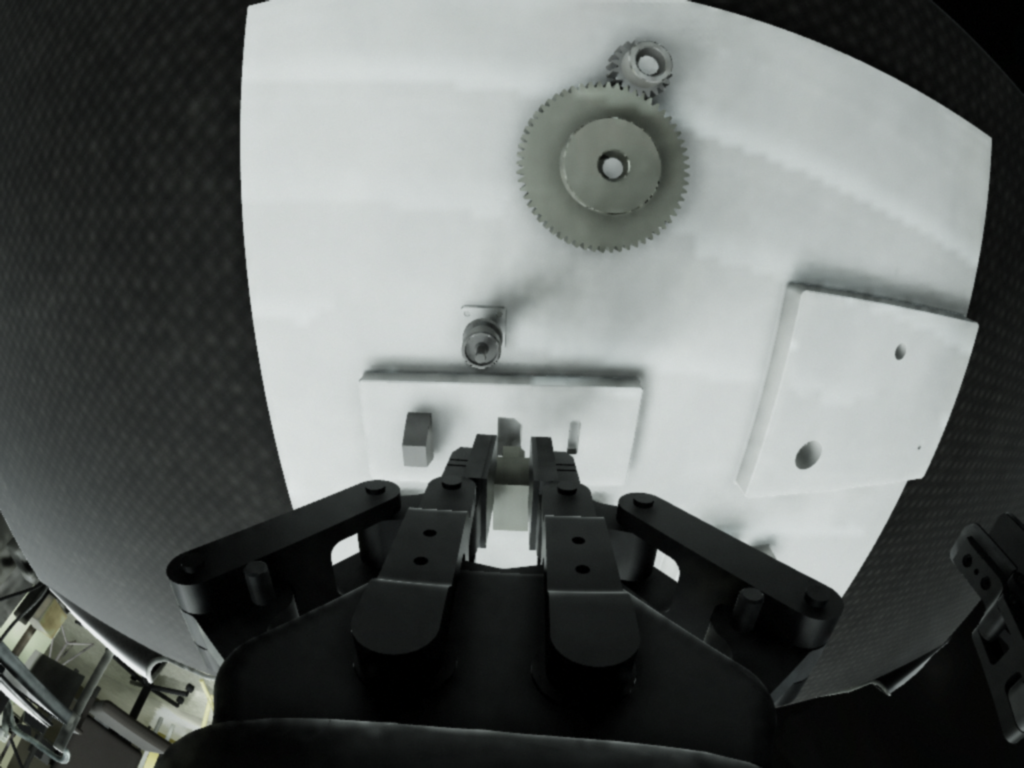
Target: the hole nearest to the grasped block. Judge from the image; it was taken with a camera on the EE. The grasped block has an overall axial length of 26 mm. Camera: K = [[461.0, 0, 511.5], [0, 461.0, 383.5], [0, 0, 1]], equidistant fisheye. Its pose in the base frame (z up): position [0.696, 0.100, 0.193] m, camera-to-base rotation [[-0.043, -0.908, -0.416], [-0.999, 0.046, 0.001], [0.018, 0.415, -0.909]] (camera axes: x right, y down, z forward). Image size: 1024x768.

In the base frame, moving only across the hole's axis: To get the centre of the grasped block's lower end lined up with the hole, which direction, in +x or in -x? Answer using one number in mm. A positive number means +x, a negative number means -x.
1.2
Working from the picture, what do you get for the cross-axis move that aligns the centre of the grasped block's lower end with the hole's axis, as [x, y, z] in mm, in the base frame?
[1.2, 1.2, 0.0]
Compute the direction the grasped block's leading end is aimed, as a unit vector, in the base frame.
[0.03, -0.06, -1.00]
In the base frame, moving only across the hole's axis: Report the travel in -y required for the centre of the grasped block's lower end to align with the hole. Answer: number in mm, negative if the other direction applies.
-1.2
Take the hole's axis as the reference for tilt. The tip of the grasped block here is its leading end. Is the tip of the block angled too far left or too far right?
Too far right
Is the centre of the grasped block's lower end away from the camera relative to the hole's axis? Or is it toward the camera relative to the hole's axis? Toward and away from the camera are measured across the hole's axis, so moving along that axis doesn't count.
away
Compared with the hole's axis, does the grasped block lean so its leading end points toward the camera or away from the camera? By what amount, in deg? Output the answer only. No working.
toward, 1.6°
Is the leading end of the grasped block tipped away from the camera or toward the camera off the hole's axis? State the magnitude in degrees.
toward, 1.6°
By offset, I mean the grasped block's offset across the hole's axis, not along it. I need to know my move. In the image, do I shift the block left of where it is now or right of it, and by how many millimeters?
Left of it, 1.3 mm
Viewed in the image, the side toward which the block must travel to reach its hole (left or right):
Left
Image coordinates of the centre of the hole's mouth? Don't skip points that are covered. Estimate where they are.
(509, 437)
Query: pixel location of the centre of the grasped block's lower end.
(513, 464)
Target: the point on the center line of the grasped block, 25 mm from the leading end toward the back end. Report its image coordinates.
(511, 506)
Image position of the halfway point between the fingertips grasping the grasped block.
(512, 470)
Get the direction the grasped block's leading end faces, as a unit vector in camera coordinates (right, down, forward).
[0.04, -0.44, 0.90]
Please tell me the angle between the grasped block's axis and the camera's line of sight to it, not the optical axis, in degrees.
36.2°
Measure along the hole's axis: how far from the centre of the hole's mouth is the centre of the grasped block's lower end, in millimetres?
18.2 mm
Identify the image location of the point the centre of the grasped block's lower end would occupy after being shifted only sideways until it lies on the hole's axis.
(510, 461)
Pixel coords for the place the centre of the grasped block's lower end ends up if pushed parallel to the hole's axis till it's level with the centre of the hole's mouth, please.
(512, 439)
